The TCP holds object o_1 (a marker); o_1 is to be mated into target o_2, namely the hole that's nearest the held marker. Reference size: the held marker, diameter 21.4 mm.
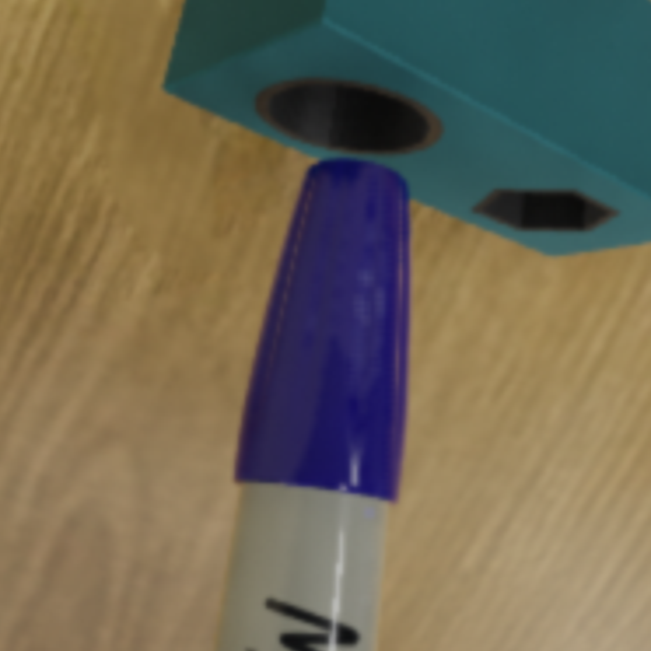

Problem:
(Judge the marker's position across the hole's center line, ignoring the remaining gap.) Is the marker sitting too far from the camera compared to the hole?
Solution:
No
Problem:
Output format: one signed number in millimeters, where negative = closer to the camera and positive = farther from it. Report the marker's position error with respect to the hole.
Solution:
-6
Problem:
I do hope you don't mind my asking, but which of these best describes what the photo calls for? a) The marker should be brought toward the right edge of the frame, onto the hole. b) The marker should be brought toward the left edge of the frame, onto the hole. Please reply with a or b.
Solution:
b
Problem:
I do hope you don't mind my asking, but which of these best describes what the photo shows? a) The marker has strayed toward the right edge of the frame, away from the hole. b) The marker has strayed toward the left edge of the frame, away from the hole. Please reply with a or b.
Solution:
a
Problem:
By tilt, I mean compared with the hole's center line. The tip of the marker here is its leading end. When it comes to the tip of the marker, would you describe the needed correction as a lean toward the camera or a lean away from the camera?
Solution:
Toward
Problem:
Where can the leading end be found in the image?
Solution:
(356, 182)
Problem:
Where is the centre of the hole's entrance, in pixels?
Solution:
(348, 120)
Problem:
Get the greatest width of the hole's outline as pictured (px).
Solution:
164 px
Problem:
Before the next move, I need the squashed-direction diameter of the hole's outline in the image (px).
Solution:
62 px
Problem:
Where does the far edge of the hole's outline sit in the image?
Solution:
(344, 148)
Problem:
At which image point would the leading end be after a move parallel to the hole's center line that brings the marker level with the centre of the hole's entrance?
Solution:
(367, 108)
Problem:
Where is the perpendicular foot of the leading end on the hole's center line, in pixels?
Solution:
(336, 191)
